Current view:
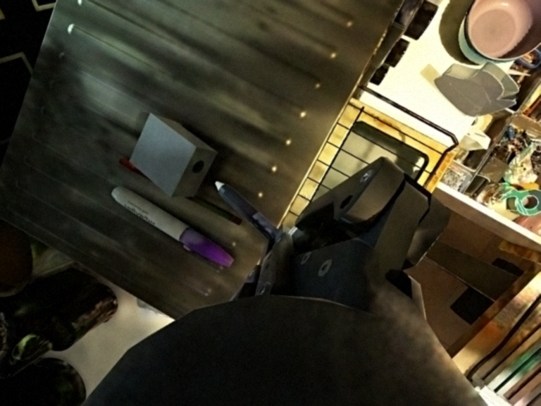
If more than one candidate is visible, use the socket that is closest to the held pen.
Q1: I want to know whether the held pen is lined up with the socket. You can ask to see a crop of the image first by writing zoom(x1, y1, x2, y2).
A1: zoom(170, 140, 270, 240)
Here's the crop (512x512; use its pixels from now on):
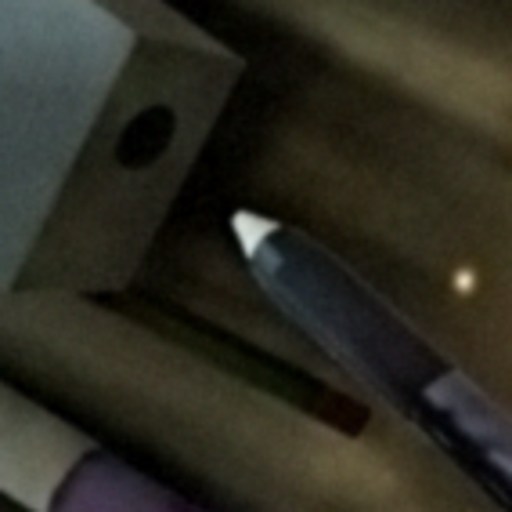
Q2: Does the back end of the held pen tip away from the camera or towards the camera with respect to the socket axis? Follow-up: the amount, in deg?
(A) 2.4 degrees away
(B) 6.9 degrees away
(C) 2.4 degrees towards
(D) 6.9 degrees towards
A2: C
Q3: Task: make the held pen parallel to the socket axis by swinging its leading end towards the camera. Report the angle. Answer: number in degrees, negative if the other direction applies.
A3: 2.4
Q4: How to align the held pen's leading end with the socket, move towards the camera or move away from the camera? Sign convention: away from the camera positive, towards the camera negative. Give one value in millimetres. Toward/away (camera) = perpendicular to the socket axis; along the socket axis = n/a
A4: -2.2
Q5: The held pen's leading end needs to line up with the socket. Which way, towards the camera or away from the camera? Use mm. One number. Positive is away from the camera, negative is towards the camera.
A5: -2.2
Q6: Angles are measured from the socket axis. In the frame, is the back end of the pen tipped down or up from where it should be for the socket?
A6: down
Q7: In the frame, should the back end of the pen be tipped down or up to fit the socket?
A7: up
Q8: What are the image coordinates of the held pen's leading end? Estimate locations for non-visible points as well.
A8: (238, 217)
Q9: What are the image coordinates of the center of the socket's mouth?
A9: (146, 137)
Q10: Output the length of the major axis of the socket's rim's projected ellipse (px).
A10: 77
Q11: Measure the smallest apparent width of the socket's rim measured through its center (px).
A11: 45
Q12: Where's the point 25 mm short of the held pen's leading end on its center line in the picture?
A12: (346, 316)
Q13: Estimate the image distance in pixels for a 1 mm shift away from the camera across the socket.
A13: 3.8
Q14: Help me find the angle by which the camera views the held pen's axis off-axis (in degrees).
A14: 58.4
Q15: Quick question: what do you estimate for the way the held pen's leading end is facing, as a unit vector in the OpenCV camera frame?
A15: [-0.72, -0.61, 0.33]
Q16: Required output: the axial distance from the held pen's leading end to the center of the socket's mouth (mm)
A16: 20.1
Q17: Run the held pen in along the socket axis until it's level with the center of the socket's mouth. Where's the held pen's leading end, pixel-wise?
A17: (149, 147)
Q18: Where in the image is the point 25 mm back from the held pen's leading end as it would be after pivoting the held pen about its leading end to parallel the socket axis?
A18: (355, 309)
